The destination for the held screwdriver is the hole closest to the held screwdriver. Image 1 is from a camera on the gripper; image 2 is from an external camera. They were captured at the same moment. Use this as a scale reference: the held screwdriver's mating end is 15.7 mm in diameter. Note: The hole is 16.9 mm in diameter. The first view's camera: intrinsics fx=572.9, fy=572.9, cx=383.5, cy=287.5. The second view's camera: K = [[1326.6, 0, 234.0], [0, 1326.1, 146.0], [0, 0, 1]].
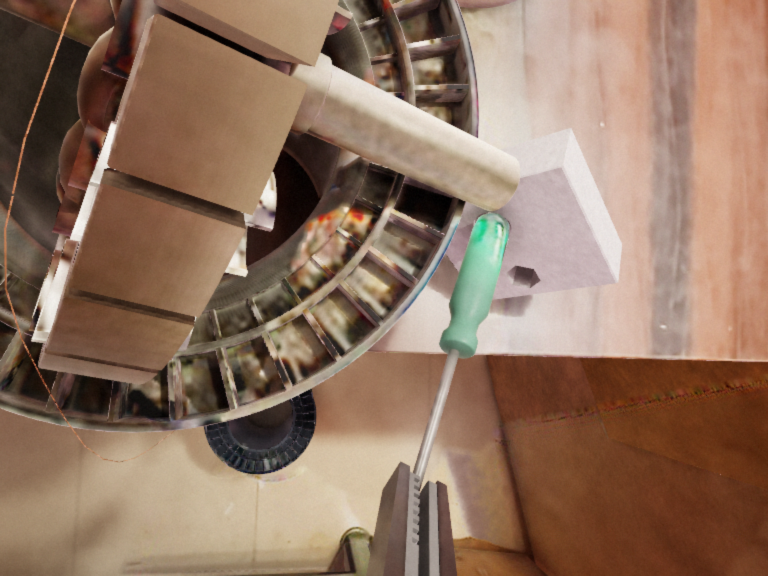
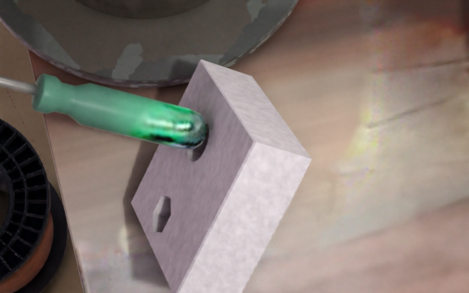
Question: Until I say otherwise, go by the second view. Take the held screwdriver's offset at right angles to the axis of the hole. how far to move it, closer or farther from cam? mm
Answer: farther, 5.3 mm

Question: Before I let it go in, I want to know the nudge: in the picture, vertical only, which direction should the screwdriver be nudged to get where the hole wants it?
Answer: Down

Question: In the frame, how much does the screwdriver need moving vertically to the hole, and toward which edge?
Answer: 3.1 mm, toward the bottom edge

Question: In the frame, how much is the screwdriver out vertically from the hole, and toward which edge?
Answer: 3.1 mm, toward the top edge

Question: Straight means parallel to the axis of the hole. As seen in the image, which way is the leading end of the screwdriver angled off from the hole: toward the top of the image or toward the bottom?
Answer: top

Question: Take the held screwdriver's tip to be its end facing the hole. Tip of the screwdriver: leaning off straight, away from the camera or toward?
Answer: Toward
